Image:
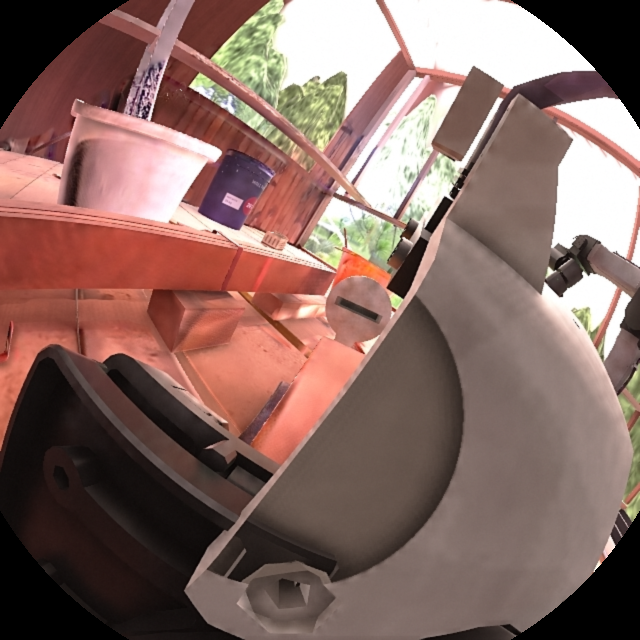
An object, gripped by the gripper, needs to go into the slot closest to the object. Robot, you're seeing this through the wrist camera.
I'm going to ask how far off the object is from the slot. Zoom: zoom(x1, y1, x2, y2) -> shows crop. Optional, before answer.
zoom(300, 280, 440, 420)
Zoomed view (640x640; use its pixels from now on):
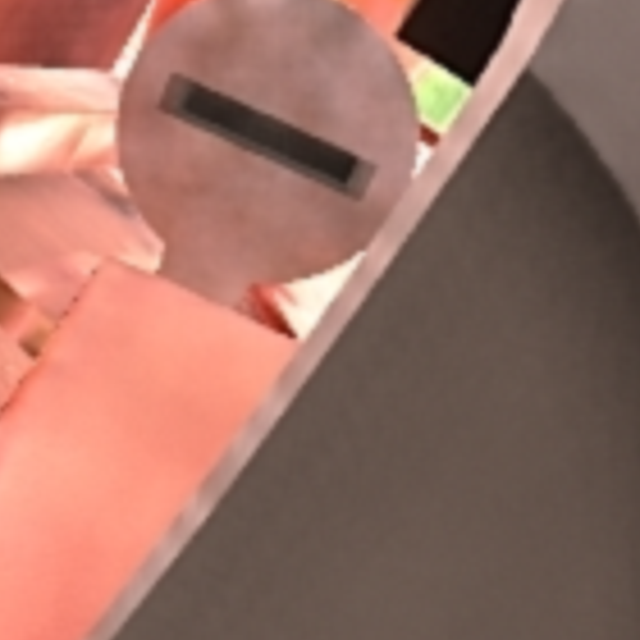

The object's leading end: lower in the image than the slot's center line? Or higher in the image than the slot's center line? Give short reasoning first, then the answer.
Leading end at (236, 337), slot at (267, 136)
Gap along the axis ≈ 169.1 mm
Pushed straight in, it lands at (258, 182)
Its miss has a component of 45.5 px down in the image
Scale that way ≈ 2.75 px/mm
Offset = 45.5 / 2.75 = 16.5 mm
Final answer: Lower

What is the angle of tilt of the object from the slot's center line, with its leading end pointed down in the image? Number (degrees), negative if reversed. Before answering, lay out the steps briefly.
Leading end at (236, 337)
50 mm back along its center line: (209, 441)
If it were straight, that would be at (222, 427)
The difference has a component of 14.3 px down in the image
At about 5.03 px/mm, that's 14.3 / 5.03 = 2.8 mm
Its back end leans asin(2.8 / 50) = 3° that way, so its leading end points up in the image
Final answer: -3

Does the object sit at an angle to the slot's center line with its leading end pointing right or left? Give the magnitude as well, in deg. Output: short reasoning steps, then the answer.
Leading end at (236, 337)
50 mm back along its center line: (209, 441)
If it were straight, that would be at (222, 427)
The difference has a component of 12.5 px left
At about 5.53 px/mm, that's 12.5 / 5.53 = 2.3 mm
Its back end leans asin(2.3 / 50) = 3° that way, so its leading end points right
Final answer: Right, 3 degrees
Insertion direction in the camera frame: [0.17, -0.20, 0.97]
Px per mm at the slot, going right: 2.8
